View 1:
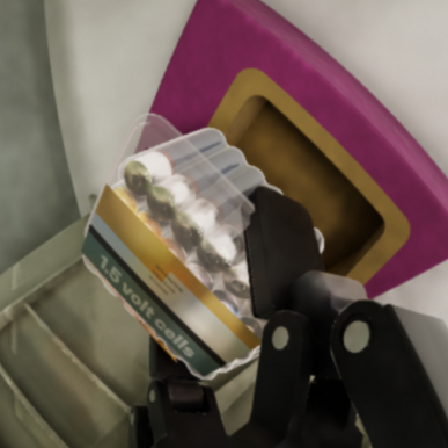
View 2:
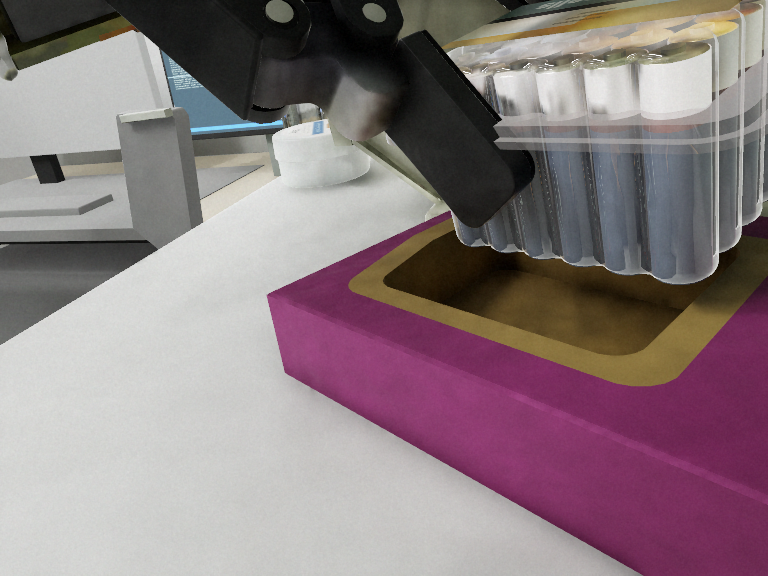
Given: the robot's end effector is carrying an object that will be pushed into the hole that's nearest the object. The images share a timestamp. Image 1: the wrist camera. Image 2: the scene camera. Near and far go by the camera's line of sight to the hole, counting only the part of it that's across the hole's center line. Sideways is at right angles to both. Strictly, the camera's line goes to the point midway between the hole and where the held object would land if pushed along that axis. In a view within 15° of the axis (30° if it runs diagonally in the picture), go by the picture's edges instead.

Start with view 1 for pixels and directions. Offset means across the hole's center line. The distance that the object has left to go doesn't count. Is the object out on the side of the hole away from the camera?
Yes
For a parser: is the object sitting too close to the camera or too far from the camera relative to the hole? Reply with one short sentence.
It is too far from the camera.
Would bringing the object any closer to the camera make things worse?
No
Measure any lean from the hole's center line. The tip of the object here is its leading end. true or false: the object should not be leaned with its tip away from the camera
true
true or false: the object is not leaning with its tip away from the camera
false
